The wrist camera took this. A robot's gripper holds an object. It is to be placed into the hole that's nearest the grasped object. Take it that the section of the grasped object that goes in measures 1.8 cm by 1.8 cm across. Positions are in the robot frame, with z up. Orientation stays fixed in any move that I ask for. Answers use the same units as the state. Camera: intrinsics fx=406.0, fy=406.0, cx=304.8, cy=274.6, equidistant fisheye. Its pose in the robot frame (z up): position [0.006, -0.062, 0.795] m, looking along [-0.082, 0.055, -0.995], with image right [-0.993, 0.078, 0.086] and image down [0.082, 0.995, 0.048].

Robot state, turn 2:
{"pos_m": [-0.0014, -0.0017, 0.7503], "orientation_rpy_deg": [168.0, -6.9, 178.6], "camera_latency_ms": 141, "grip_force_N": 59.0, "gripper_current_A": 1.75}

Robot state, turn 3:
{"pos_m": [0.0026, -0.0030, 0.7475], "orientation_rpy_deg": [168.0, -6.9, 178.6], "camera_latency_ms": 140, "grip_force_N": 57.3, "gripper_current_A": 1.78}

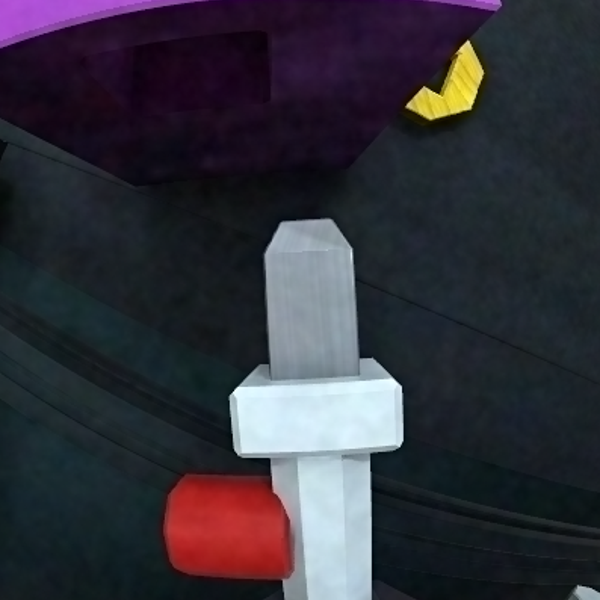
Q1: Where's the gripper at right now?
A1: [0.0026, -0.0030, 0.7475]
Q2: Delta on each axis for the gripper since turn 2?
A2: [0.0040, -0.0013, -0.0028]
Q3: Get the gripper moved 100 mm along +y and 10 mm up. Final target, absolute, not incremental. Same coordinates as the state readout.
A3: [0.0026, 0.0970, 0.7575]
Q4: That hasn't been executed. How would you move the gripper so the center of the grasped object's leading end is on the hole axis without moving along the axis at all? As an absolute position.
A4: [0.0158, -0.0030, 0.7525]
